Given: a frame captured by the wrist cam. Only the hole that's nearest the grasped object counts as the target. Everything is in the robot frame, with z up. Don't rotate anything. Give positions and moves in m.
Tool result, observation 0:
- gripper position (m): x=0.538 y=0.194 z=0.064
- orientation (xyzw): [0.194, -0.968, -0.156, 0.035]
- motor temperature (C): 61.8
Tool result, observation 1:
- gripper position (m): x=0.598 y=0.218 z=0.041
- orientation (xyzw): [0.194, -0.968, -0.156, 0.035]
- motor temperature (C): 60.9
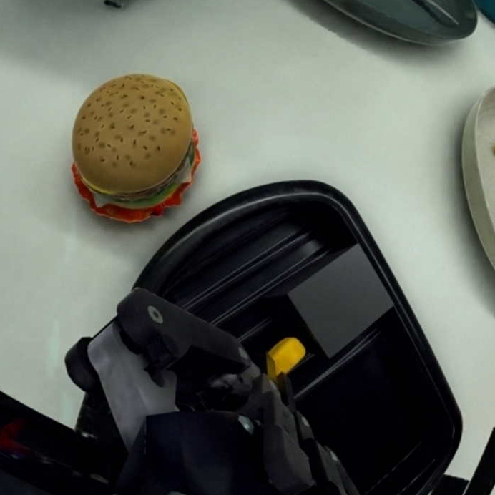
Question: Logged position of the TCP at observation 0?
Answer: x=0.538 y=0.194 z=0.064
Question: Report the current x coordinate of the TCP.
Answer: 0.598 m
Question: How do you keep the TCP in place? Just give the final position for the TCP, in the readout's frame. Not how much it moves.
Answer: x=0.598 y=0.218 z=0.041
